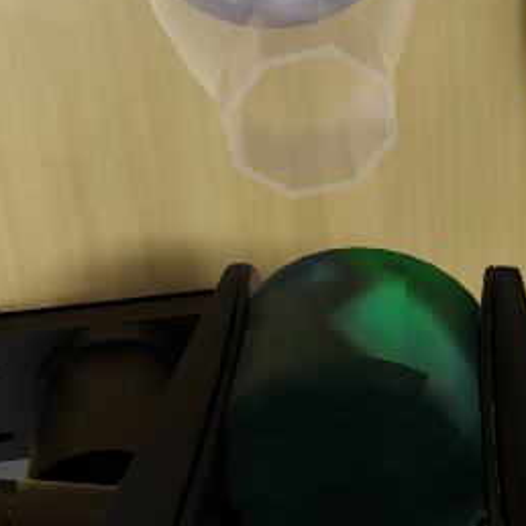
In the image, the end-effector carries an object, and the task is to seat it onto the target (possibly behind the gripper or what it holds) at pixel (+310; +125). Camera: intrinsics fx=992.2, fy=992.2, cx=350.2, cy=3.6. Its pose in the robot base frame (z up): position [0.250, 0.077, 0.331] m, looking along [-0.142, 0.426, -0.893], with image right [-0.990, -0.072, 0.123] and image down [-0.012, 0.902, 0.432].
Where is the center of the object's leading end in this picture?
[364, 354]
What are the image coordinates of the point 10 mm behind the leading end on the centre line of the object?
[359, 418]
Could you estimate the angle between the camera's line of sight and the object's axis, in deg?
43°
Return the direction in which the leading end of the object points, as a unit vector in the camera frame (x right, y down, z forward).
[0.07, -0.39, 0.92]
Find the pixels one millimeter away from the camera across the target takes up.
6.2
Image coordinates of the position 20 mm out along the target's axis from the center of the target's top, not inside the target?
[325, 215]
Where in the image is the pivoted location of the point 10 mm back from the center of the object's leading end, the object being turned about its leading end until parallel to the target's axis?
[376, 420]
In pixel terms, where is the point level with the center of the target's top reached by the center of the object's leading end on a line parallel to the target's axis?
[341, 223]
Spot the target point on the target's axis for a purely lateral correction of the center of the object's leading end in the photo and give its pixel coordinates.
[330, 245]
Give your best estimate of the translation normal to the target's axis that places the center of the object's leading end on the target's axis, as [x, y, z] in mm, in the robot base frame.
[5.3, -16.8, 0.0]
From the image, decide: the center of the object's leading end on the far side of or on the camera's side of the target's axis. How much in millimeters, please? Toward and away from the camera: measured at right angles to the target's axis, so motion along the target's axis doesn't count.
Far side, 17.5 mm
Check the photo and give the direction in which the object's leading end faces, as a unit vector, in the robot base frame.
[-0.20, 0.03, -0.98]
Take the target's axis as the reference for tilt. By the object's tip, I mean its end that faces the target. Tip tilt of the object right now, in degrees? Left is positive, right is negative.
-11°
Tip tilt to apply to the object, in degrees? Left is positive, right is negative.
+11°
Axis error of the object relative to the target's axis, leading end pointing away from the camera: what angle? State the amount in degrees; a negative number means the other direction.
4
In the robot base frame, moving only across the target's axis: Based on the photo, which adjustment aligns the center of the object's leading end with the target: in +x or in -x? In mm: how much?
+x, 5.3 mm
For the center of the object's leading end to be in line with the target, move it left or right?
Left
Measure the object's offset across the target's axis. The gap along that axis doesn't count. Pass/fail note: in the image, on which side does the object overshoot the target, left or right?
Right
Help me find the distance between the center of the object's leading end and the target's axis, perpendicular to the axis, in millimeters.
17.6 mm
